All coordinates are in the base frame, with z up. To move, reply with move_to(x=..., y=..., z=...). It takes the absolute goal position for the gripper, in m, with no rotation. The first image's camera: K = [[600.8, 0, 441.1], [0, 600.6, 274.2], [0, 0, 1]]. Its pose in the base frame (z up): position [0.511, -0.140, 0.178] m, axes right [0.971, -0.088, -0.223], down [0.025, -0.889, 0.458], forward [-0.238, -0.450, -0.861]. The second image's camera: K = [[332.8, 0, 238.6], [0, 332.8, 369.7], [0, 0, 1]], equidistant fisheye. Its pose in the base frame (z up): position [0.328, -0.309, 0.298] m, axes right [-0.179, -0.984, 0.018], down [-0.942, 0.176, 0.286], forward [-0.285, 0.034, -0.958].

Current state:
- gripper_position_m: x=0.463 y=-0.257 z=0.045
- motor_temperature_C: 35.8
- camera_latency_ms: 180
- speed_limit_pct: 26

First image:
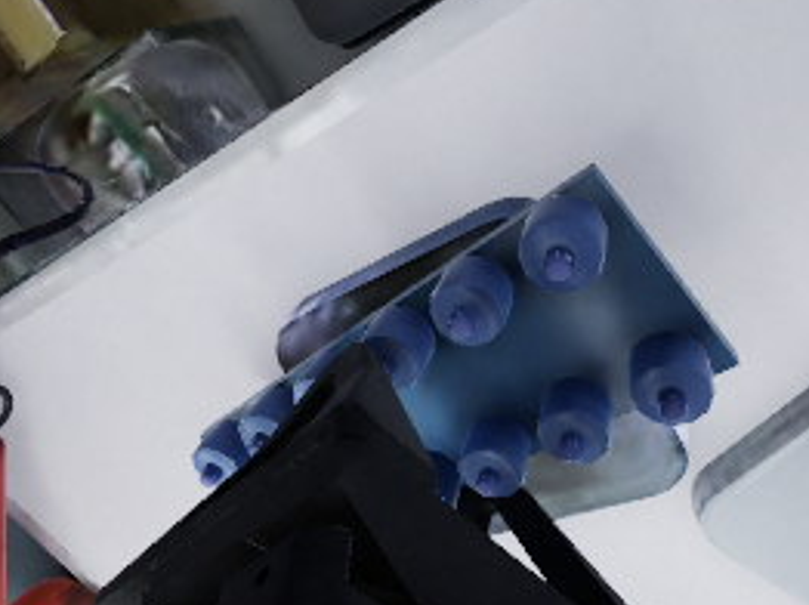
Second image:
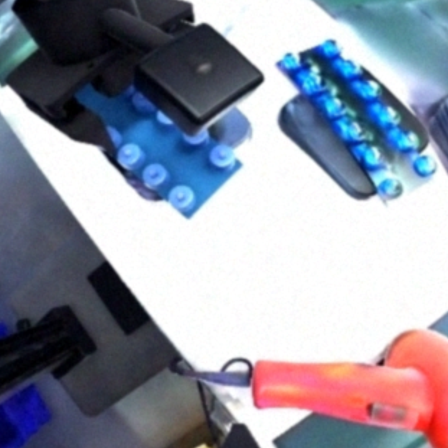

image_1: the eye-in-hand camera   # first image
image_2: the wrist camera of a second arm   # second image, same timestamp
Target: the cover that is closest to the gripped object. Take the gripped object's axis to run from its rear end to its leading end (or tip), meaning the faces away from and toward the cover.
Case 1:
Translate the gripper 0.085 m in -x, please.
move_to(x=0.378, y=-0.257, z=0.045)
